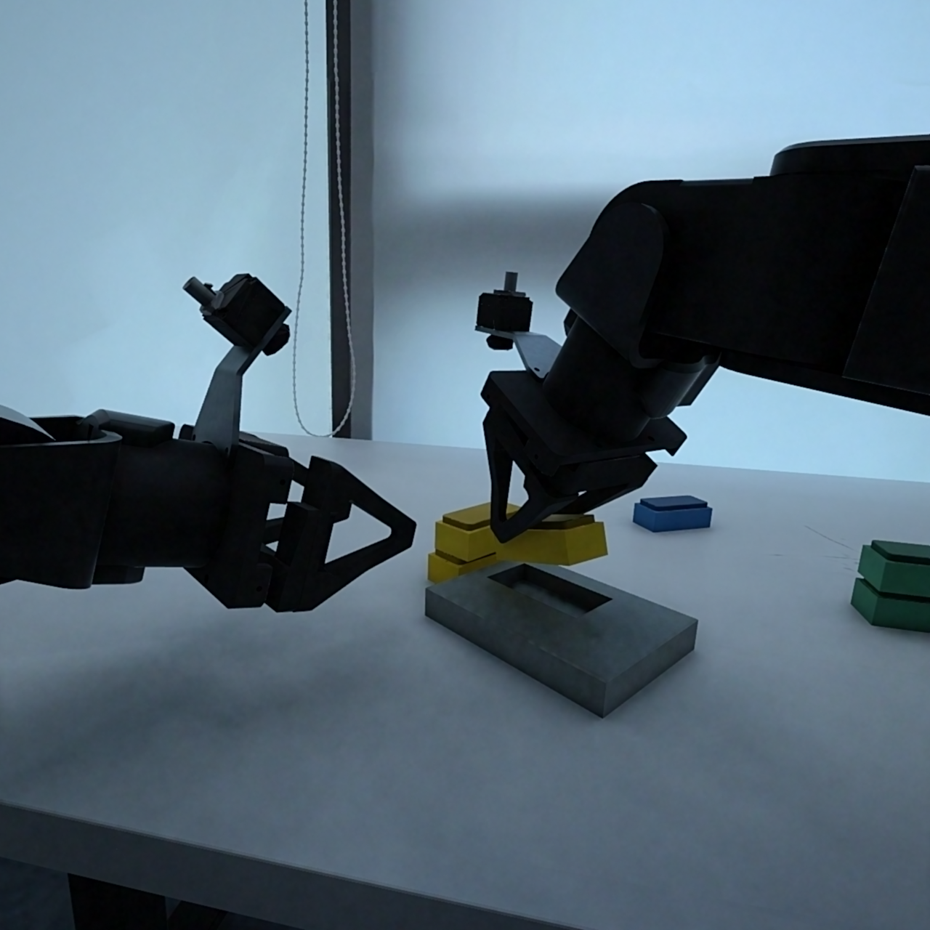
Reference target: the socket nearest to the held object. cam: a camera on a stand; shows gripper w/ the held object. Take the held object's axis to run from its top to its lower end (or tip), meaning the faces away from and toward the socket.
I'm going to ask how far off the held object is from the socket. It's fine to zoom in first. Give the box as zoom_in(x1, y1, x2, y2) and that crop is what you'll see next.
zoom_in(450, 420, 710, 680)
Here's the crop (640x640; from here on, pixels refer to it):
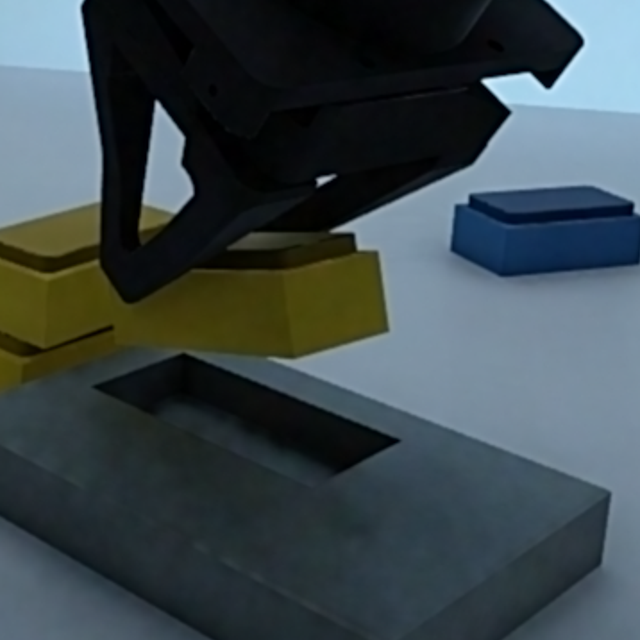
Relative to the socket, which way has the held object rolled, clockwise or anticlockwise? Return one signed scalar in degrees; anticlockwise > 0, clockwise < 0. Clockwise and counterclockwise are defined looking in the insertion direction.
-8.1
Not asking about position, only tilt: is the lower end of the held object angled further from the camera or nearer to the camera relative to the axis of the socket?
Nearer
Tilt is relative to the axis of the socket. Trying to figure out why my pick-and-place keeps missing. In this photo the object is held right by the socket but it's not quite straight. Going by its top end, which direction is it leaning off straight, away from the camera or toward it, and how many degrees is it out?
Away from the camera, 11.5°
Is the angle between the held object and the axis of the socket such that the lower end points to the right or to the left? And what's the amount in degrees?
11.9° right
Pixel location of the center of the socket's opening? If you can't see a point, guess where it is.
(241, 412)
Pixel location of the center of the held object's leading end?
(246, 338)
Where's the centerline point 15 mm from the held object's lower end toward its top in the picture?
(237, 277)
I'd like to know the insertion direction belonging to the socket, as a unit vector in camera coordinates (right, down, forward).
[-0.04, 0.97, 0.22]
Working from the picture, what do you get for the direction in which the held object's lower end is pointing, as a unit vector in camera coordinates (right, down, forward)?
[0.13, 0.99, -0.01]
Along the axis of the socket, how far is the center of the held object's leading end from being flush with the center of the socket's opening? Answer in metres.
0.0195 m
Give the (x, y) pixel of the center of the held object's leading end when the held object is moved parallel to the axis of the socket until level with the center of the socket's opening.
(240, 413)
